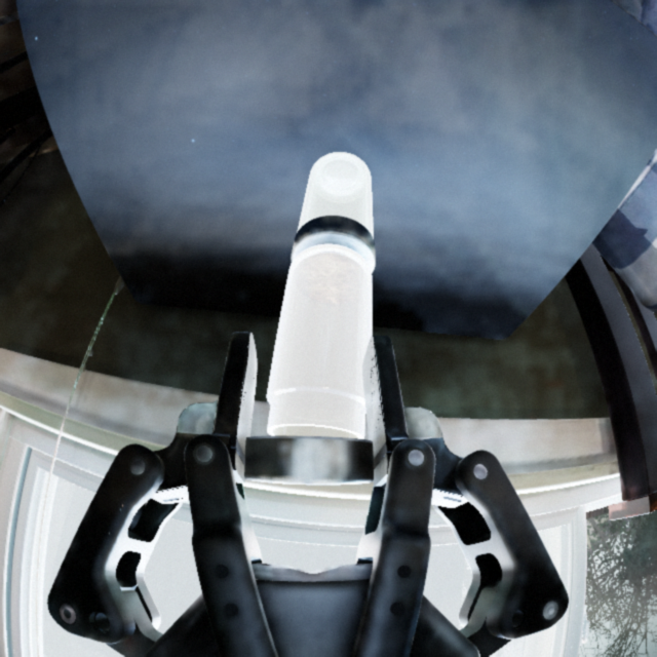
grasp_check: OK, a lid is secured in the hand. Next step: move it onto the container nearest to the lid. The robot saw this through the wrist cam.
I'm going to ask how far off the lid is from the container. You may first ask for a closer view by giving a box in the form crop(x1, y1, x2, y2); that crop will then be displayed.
crop(210, 350, 430, 570)
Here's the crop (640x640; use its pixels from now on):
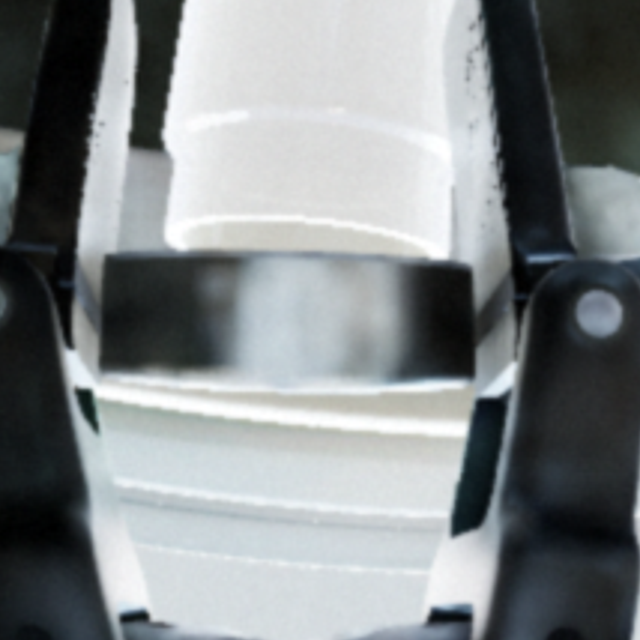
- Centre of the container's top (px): (305, 254)
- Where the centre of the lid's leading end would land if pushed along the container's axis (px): (290, 220)
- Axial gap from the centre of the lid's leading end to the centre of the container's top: 6.1 mm
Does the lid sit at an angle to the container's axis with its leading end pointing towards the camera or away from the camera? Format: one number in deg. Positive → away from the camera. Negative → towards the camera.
-7
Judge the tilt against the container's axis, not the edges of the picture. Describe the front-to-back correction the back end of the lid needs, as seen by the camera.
Leaning toward the camera
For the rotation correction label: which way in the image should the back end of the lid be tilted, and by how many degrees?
Left, 5°
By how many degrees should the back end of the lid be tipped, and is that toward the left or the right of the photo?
5°, toward the left.
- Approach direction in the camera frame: [0.08, -0.84, 0.54]
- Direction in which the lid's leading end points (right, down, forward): [0.01, -0.90, 0.43]
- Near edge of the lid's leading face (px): (287, 250)
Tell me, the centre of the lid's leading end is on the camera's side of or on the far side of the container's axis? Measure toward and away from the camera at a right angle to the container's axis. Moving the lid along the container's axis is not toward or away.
Camera's side
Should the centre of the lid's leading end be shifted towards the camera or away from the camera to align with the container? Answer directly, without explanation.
Away
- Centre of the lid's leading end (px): (285, 270)
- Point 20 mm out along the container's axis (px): (291, 399)
